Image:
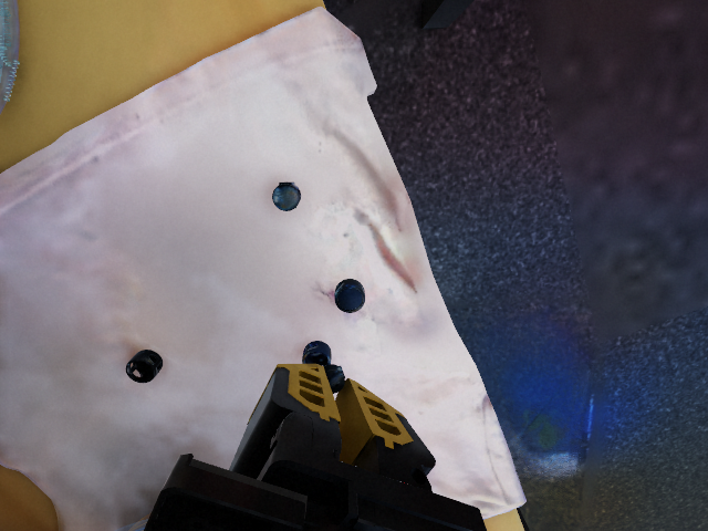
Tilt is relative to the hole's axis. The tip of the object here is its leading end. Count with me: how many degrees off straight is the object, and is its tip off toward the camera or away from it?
10.8 degrees, away from the camera.

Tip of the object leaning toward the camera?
No

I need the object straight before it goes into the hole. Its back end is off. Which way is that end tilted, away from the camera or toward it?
Toward the camera.

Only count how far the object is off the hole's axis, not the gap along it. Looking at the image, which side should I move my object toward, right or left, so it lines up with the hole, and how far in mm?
Left, 8.9 mm

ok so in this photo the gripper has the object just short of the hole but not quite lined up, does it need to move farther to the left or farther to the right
farther to the left

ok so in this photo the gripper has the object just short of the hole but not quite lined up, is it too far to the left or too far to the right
too far to the right
